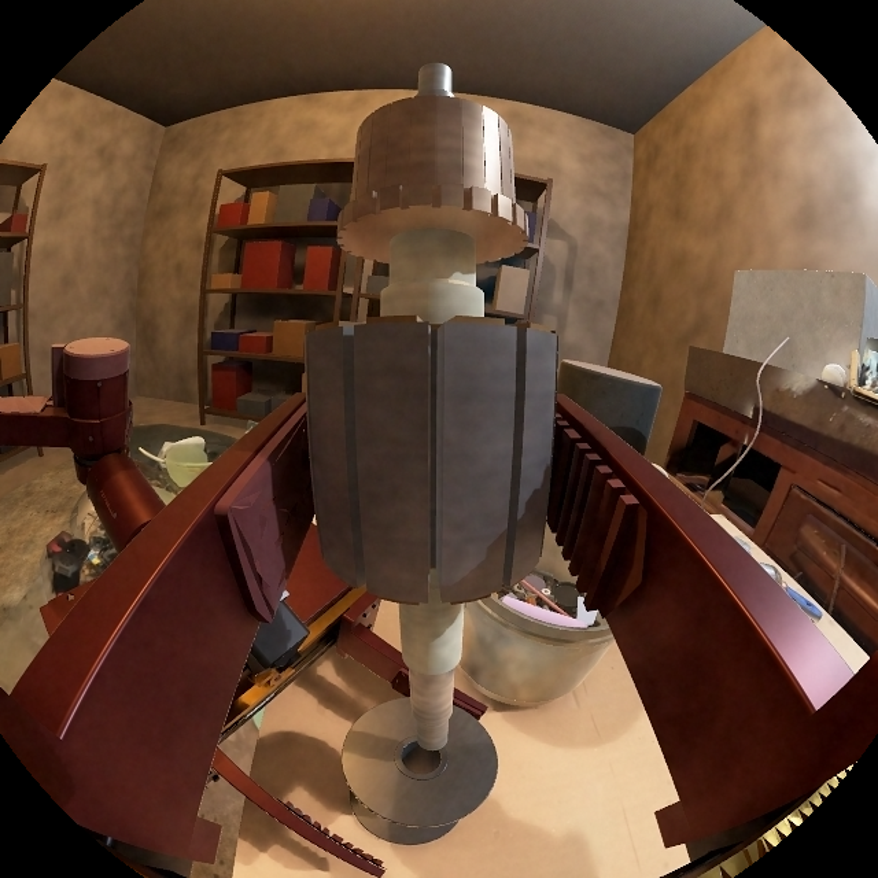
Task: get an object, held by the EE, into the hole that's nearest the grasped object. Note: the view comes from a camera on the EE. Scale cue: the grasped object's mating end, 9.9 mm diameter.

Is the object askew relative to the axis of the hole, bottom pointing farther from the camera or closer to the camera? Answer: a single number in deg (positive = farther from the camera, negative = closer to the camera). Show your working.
Bottom at (432, 740)
50 mm back along its center line: (431, 640)
If it were straight, that would be at (458, 660)
The difference has a component of 14.3 px farther from the camera
At about 3.13 px/mm, that's 14.3 / 3.13 = 4.6 mm
Its top leans asin(4.6 / 50) = 5° that way, so its bottom points closer to the camera
Answer: -5
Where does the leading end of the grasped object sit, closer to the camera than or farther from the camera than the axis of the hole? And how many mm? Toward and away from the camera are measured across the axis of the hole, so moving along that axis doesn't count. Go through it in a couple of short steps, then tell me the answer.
Bottom at (432, 740), hole at (421, 757)
Gap along the axis ≈ 12.7 mm
Pushed straight in, it lands at (427, 752)
Its miss has a component of 6.3 px farther from the camera
Scale that way ≈ 2.36 px/mm
Offset = 6.3 / 2.36 = 2.7 mm
Answer: Farther, 2.7 mm
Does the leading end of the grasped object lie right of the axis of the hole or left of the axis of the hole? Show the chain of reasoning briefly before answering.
Bottom at (432, 740), hole at (421, 757)
Gap along the axis ≈ 12.7 mm
Pushed straight in, it lands at (427, 752)
Its miss has a component of 4.7 px right
Scale that way ≈ 2.84 px/mm
Offset = 4.7 / 2.84 = 1.7 mm
Answer: Right
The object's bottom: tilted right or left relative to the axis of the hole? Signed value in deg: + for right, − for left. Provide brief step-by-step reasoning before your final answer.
Bottom at (432, 740)
50 mm back along its center line: (431, 640)
If it were straight, that would be at (458, 660)
The difference has a component of 32.3 px left
At about 4.17 px/mm, that's 32.3 / 4.17 = 7.7 mm
Its top leans asin(7.7 / 50) = 9° that way, so its bottom points right
Answer: 9
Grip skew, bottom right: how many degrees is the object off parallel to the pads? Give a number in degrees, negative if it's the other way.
0
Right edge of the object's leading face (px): (447, 742)
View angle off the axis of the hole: 21°
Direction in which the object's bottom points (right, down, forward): [-0.01, 0.98, 0.21]
